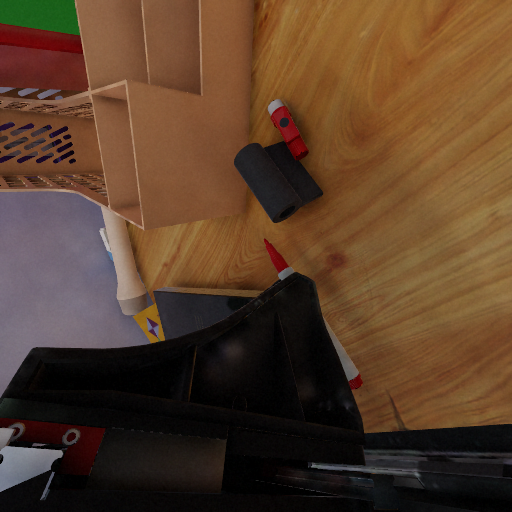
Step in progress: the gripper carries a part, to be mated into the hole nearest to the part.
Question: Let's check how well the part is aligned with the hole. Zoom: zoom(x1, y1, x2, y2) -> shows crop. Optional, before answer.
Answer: zoom(190, 170, 300, 280)
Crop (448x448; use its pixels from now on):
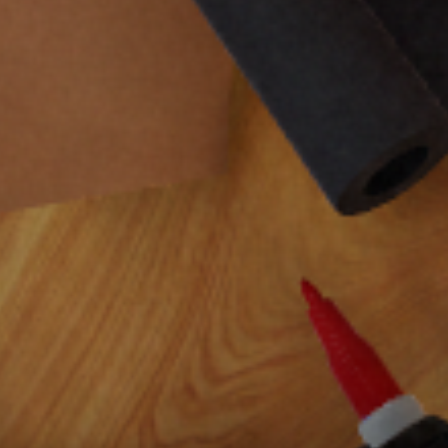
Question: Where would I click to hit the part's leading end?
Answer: (302, 280)
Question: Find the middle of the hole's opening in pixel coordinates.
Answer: (396, 171)
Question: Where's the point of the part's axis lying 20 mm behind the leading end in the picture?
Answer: (370, 388)
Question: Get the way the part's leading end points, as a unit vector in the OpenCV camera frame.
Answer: [-0.50, -0.82, 0.27]
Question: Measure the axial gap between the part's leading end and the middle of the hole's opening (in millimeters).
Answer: 6.1 mm
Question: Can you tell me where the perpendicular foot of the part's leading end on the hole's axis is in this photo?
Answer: (418, 203)
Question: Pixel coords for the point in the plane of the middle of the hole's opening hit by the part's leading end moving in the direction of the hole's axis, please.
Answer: (281, 248)
